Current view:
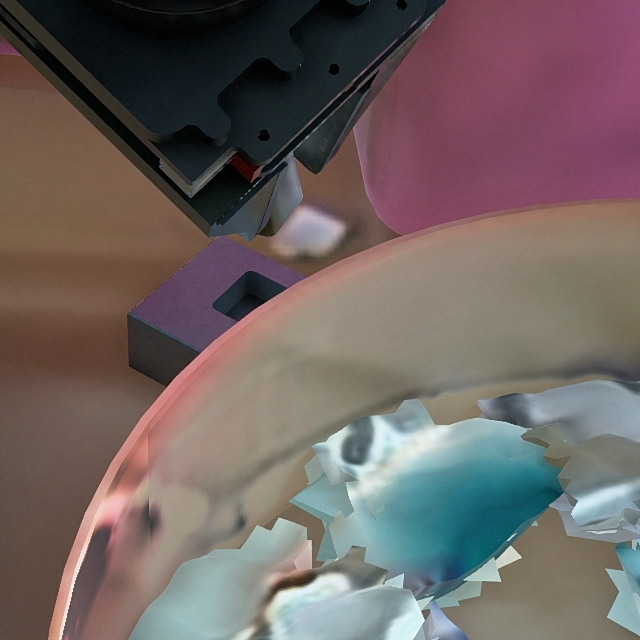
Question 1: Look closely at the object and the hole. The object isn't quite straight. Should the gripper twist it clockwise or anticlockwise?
clockwise
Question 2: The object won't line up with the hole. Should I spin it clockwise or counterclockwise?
Spin it 3° clockwise.
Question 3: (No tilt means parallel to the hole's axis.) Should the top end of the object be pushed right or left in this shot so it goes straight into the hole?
Right.
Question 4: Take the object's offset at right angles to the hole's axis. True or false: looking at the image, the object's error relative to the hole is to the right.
False
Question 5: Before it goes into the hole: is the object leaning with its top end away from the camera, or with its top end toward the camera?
away
